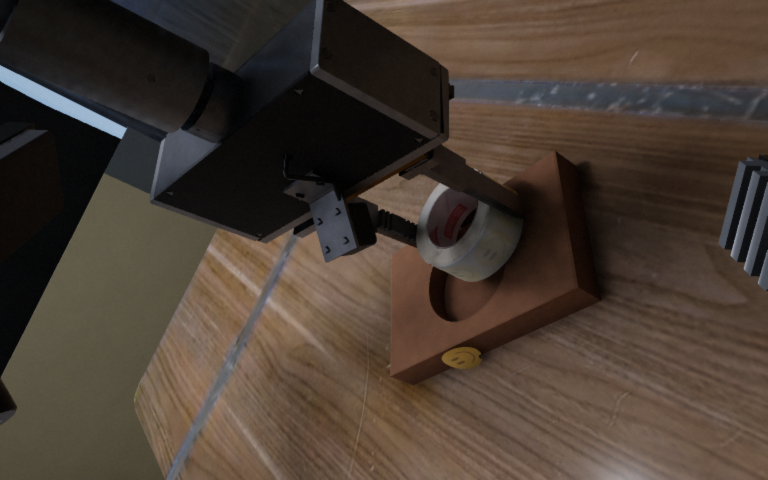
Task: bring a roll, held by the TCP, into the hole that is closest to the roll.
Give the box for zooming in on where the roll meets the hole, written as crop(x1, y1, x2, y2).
crop(350, 110, 660, 420)
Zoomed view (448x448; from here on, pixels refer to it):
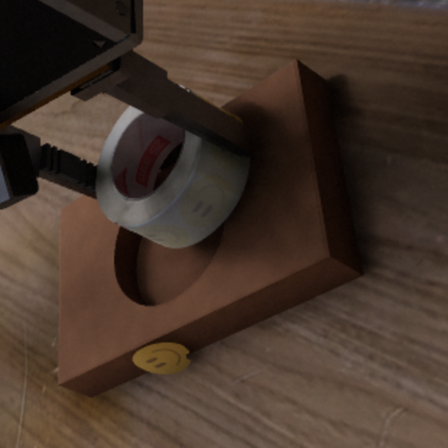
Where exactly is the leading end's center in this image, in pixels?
(194, 178)
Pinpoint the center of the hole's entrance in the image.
(168, 231)
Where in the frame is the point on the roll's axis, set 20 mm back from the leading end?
(163, 161)
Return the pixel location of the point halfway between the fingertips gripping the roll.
(183, 170)
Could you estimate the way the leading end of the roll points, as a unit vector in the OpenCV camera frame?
[0.75, 0.38, 0.54]
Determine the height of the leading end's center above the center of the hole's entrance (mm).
2.2
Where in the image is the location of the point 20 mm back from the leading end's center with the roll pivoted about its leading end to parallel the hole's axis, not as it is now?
(163, 160)
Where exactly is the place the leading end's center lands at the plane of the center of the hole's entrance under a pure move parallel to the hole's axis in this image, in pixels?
(197, 180)
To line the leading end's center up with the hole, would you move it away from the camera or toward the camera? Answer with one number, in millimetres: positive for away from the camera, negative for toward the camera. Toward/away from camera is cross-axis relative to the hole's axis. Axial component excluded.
0.7
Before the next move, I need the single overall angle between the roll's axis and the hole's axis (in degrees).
1
